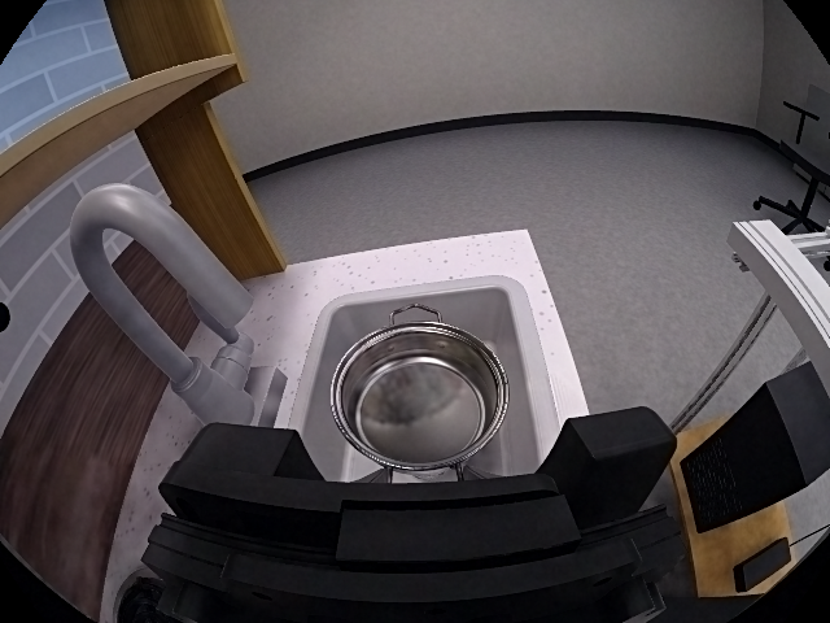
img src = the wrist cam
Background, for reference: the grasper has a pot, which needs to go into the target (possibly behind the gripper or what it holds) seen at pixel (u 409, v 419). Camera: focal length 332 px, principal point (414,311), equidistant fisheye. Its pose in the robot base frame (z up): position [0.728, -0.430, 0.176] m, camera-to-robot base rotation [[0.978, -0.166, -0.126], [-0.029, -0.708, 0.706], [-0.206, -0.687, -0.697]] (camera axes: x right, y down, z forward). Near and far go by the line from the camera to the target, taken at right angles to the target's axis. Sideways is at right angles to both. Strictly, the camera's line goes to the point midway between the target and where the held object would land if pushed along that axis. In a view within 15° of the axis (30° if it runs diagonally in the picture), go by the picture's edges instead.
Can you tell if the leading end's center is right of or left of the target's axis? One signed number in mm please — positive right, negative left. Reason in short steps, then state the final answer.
Leading end at (420,411), target at (409,419)
Gap along the axis ≈ 8.5 mm
Pushed straight in, it lands at (422,417)
Its miss has a component of 12.9 px right
Scale that way ≈ 1.55 px/mm
Offset = 12.9 / 1.55 = 8.3 mm
So: +8.3
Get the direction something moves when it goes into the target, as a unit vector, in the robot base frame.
[0.00, 0.00, -1.00]
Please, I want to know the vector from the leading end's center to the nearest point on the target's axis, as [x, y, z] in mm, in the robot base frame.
[-8.9, -0.2, 0.0]
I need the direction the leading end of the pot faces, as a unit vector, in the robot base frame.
[-0.18, -0.04, -0.98]
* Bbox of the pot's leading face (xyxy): [354, 360, 485, 473]
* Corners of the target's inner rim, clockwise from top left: (332,305), (506,282), (554,601), (272,585)
